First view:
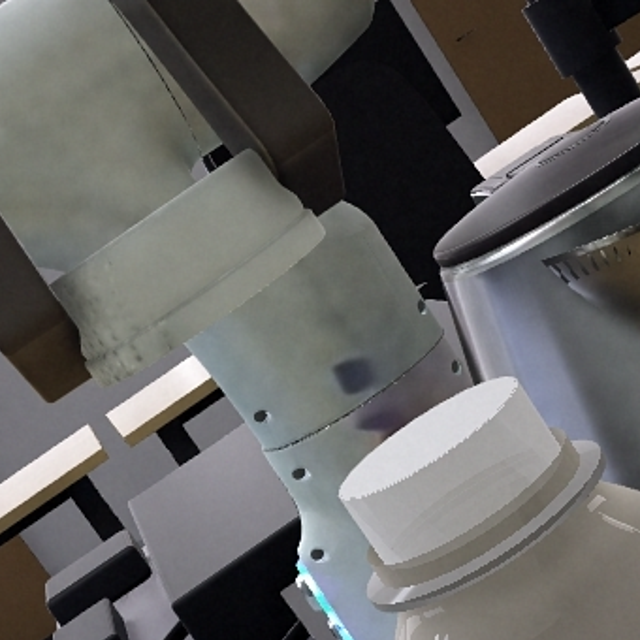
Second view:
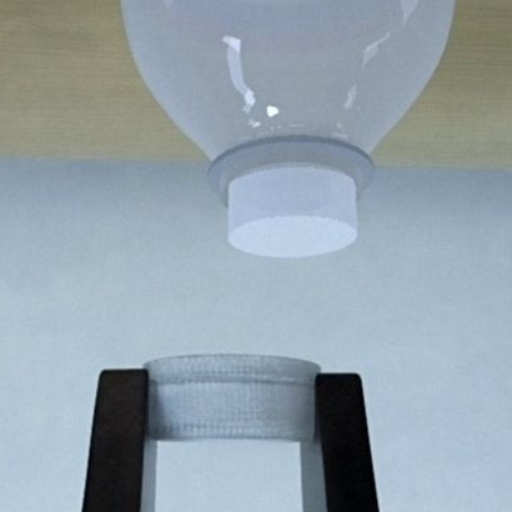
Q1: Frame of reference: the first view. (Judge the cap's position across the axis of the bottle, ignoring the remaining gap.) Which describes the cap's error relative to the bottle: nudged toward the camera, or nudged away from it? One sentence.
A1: It's nudged away from the camera.
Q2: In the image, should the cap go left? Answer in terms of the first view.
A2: No
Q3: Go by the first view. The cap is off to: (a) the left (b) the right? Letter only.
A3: a
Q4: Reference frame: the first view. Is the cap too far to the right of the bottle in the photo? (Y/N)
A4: N
